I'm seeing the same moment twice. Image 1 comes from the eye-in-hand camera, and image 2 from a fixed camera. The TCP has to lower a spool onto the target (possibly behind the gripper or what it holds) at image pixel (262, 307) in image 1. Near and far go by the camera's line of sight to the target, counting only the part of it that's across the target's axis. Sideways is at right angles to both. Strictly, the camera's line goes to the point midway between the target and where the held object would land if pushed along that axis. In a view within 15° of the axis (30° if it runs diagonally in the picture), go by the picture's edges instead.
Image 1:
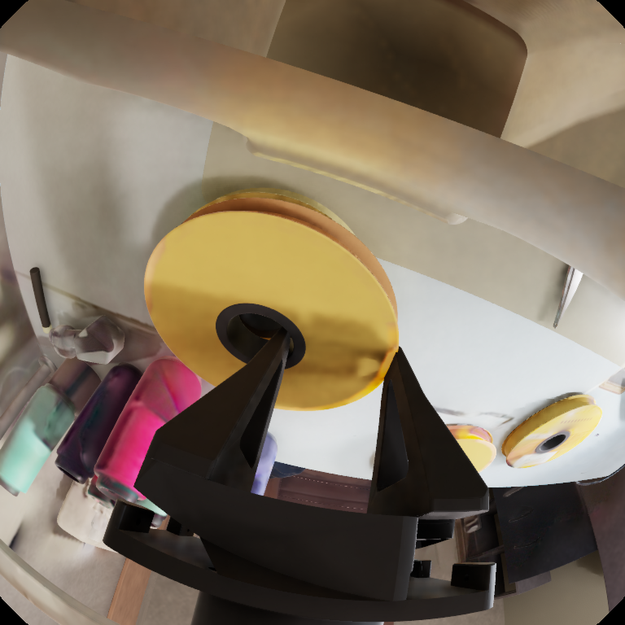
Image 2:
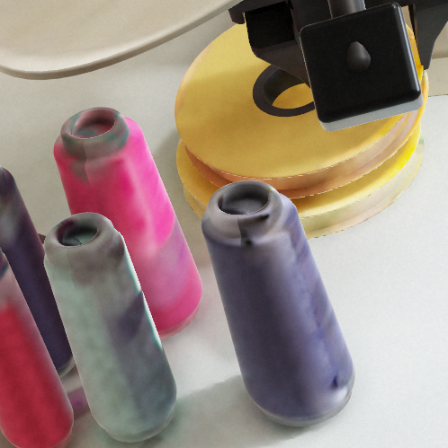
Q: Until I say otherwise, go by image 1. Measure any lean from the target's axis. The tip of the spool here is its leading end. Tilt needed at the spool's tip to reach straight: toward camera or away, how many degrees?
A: Away, 8.4°
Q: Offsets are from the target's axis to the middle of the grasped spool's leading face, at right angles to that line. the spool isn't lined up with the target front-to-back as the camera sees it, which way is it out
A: forward, toward the camera
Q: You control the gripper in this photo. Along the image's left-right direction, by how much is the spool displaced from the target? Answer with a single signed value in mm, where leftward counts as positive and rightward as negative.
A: -5.3 mm
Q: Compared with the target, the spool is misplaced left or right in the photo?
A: Right
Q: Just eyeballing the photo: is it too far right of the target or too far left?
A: It's too far right.
